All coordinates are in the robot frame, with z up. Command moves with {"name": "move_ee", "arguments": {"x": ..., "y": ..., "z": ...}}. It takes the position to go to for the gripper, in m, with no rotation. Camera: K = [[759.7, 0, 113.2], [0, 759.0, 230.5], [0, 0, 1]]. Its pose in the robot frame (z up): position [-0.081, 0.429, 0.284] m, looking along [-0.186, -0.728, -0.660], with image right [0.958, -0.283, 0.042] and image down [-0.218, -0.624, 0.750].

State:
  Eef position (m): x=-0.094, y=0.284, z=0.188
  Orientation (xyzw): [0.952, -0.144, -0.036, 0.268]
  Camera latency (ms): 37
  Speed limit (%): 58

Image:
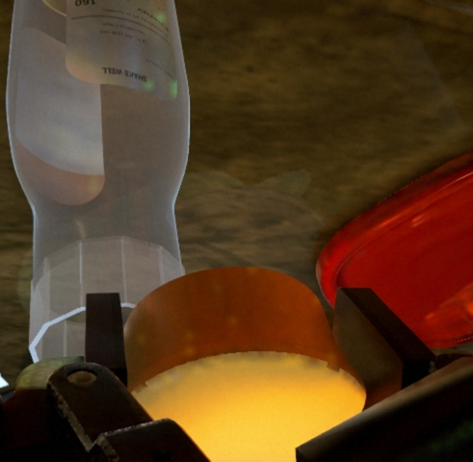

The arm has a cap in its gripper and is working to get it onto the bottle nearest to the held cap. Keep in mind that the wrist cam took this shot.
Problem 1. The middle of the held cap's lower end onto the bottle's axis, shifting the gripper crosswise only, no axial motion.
{"name": "move_ee", "arguments": {"x": -0.122, "y": 0.275, "z": 0.188}}

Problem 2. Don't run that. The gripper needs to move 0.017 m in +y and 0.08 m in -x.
{"name": "move_ee", "arguments": {"x": -0.174, "y": 0.301, "z": 0.188}}
